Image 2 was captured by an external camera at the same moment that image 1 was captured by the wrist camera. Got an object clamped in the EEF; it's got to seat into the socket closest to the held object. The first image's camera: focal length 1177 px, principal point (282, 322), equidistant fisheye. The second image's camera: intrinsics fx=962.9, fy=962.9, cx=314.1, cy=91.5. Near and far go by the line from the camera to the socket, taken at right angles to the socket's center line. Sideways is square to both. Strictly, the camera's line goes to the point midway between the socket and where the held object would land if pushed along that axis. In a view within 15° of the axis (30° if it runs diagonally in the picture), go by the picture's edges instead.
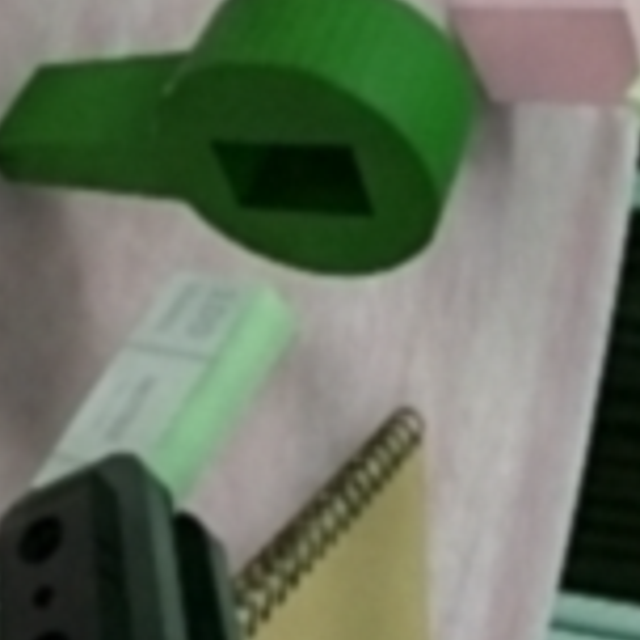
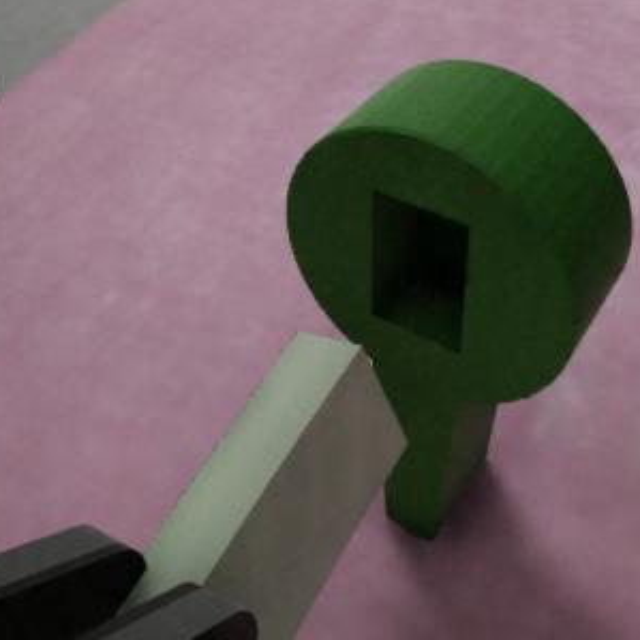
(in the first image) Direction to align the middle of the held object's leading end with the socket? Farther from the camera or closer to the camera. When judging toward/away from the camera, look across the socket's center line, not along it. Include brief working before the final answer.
The first image: leading end at (237, 296), socket at (292, 179)
The second image: leading end at (353, 387), socket at (417, 273)
Let g be the gap along the axis, d the offset away from the first image's camera, and s the offset to the right in the first image
s ≈ 0.1 mm
In the first image it looks 18.8 mm out along the axis: 0.79 g + 0.62 d = 18.8
In the second image it looks 3.3 mm across the axis (right is positive): 0.99 d + 0.11 s = 3.3
Solving: g = 21.2 mm, d = 3.3 mm
=> closer
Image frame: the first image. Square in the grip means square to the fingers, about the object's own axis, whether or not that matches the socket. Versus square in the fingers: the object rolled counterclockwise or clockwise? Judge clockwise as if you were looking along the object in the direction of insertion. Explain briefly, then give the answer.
Across its leading end, its midline runs from (218, 275) to (254, 317)
Square in the fingers, that would run from (221, 275) to (252, 316)
So it's rolled about 6° counterclockwise
=> counterclockwise
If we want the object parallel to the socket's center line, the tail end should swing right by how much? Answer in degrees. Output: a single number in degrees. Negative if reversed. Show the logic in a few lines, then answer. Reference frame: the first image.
Leading end at (237, 296)
20 mm back along its center line: (166, 408)
If it were straight, that would be at (184, 409)
The difference has a component of 16.7 px left
At about 7.22 px/mm, that's 16.7 / 7.22 = 2.3 mm
Its tail end leans asin(2.3 / 20) = 7° that way, so its leading end points right
=> +7
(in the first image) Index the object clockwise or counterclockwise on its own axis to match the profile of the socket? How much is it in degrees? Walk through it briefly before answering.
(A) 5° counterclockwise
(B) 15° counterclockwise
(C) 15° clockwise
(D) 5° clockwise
Across its leading end, its midline runs from (218, 275) to (254, 317)
Matched to the socket, that would run from (225, 276) to (248, 315)
So it's rolled about 15° counterclockwise
=> C
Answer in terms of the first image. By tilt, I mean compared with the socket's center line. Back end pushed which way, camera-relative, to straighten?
Toward the camera.
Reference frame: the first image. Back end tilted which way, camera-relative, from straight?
Away from the camera.
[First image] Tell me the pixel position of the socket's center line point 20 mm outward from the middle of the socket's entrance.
(245, 278)
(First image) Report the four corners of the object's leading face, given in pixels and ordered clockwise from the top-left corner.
(176, 271), (264, 279), (301, 323), (212, 311)
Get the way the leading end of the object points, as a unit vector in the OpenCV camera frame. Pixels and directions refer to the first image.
[0.48, -0.79, 0.38]
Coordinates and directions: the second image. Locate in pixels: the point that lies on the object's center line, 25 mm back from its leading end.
(247, 567)
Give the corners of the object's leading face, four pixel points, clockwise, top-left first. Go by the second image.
(296, 330), (361, 345), (408, 443), (346, 424)
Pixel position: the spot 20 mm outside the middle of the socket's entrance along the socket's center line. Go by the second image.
(340, 362)
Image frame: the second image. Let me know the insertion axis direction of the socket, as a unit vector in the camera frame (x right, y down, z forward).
[0.57, -0.44, 0.70]
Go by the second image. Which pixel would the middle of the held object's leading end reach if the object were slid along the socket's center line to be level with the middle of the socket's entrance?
(433, 289)
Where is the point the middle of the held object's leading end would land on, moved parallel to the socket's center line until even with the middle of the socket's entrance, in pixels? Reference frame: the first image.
(287, 191)
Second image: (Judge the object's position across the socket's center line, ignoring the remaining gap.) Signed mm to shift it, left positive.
3.3 mm
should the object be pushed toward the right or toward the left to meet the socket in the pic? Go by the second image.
toward the left
